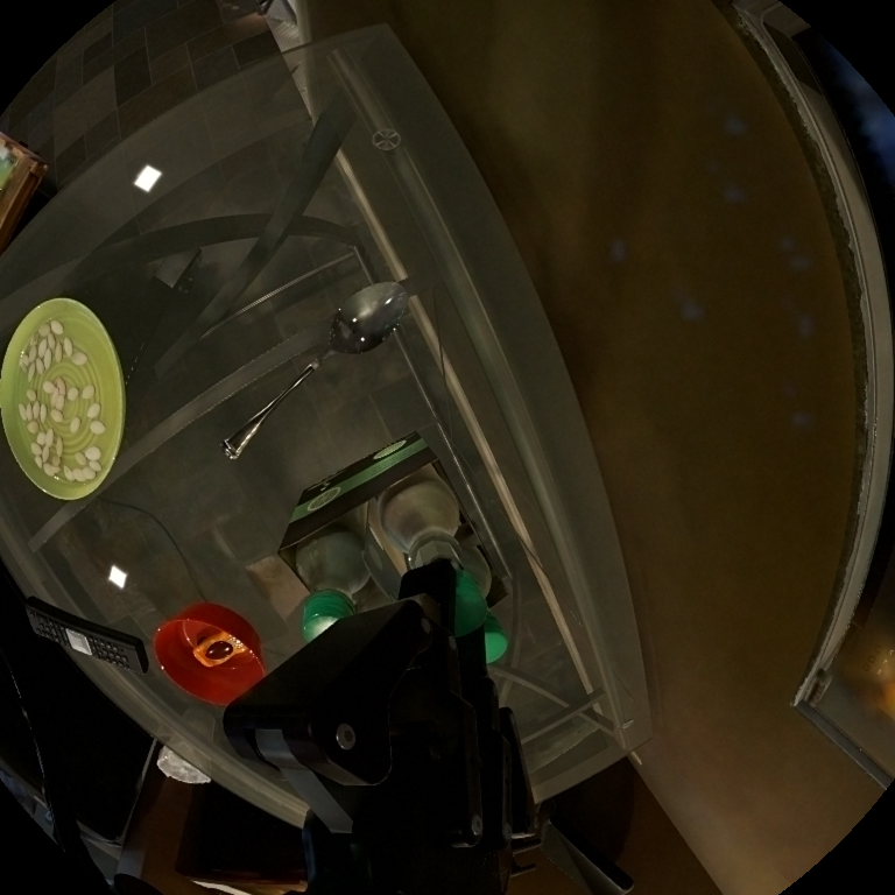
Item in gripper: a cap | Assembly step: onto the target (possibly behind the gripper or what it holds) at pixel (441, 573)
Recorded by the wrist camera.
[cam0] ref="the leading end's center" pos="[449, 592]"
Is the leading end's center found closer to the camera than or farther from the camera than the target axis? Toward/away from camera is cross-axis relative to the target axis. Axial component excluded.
Farther

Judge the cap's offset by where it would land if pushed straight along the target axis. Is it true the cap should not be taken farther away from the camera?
Yes

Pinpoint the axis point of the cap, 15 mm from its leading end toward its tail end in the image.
[457, 614]

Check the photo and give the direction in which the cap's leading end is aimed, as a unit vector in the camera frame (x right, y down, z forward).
[-0.22, -0.30, 0.93]

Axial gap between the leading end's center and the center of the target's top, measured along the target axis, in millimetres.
8 mm

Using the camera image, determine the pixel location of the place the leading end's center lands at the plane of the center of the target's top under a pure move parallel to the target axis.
[445, 581]
